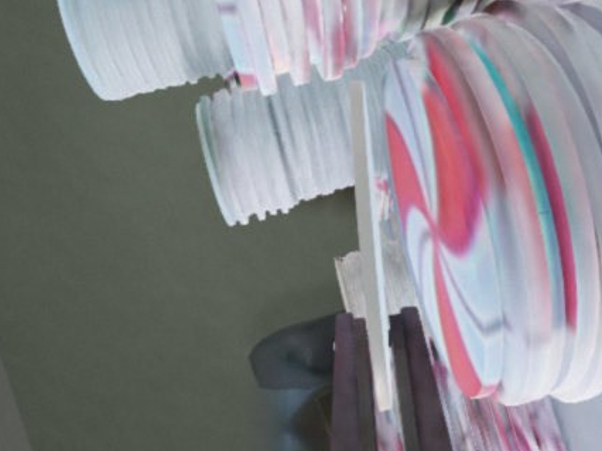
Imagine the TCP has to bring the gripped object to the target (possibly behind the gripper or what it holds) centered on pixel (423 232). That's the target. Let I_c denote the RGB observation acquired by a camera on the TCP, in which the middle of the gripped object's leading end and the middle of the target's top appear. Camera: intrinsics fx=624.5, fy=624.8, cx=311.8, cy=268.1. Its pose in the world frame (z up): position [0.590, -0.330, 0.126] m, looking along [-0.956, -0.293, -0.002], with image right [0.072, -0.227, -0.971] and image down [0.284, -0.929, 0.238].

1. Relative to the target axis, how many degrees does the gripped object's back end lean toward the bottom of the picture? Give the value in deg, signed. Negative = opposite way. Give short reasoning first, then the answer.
Leading end at (378, 246)
10 mm back along its center line: (345, 249)
If it were straight, that would be at (346, 253)
The difference has a component of 4.9 px toward the top of the picture
At about 3.26 px/mm, that's 4.9 / 3.26 = 1.5 mm
Its back end leans asin(1.5 / 10) = 9° that way, so its leading end points toward the bottom of the picture
Answer: -9
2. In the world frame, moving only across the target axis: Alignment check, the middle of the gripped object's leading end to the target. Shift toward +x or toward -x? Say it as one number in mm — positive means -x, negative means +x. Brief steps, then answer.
Move toward the bottom of the picture ≈ -0.8 mm, along [0.28, -0.96, 0.00]
Move further from the camera ≈ -7.7 mm, along [-0.96, -0.28, 0.00]
x: -0.8 × 0.28 + -7.7 × -0.96 = 7.2 mm
Answer: -7.2
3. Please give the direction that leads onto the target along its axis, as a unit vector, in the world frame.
[0.00, 0.00, -1.00]
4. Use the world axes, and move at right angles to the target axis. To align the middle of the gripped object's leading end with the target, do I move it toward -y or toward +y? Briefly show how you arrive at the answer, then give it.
Move toward the bottom of the picture ≈ -0.8 mm, along [0.28, -0.96, 0.00]
Move further from the camera ≈ -7.7 mm, along [-0.96, -0.28, 0.00]
y: -0.8 × -0.96 + -7.7 × -0.28 = 2.9 mm
Answer: +y
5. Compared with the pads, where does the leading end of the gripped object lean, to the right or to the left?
right
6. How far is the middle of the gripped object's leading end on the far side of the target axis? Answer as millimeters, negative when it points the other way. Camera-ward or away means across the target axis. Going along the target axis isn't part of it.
7.7
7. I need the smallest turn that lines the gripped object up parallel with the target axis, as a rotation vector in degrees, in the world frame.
[6, 10, 0]
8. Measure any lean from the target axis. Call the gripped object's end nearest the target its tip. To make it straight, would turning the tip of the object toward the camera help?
No
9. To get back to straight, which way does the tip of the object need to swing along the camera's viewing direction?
Away from the camera
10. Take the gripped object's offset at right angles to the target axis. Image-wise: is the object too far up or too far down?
Too far down
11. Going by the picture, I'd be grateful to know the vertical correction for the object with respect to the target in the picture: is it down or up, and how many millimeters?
Up, 0.8 mm
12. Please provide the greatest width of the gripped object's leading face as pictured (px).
327 px
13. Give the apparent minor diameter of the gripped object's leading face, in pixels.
8 px
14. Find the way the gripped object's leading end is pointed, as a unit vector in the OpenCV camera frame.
[0.99, -0.09, -0.13]
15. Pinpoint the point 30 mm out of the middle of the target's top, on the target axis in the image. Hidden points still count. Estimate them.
(324, 256)
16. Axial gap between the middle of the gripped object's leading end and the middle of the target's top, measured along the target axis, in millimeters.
13.0 mm
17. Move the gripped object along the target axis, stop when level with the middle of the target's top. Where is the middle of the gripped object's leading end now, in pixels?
(419, 235)
